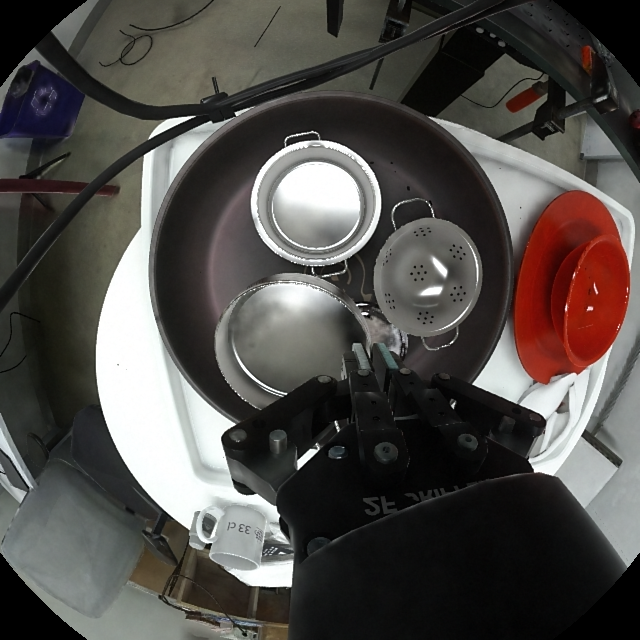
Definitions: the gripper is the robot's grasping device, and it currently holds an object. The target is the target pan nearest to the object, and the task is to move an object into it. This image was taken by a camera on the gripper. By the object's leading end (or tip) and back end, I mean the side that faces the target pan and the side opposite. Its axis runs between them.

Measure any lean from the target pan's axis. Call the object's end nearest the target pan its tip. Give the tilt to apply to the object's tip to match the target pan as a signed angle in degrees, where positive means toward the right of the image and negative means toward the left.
-4°
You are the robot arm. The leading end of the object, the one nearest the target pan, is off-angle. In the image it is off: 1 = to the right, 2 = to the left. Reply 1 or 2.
1
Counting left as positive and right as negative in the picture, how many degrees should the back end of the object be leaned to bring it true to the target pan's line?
-4°
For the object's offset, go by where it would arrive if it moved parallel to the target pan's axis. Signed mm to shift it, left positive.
-29.4 mm
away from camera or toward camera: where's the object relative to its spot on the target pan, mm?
away from camera, 28.7 mm
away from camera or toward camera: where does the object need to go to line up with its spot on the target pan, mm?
toward camera, 28.7 mm
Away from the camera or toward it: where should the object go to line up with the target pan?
Toward it
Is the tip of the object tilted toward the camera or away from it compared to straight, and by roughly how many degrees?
Toward the camera, 5°
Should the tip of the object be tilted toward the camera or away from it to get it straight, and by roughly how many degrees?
Away from the camera, 5°
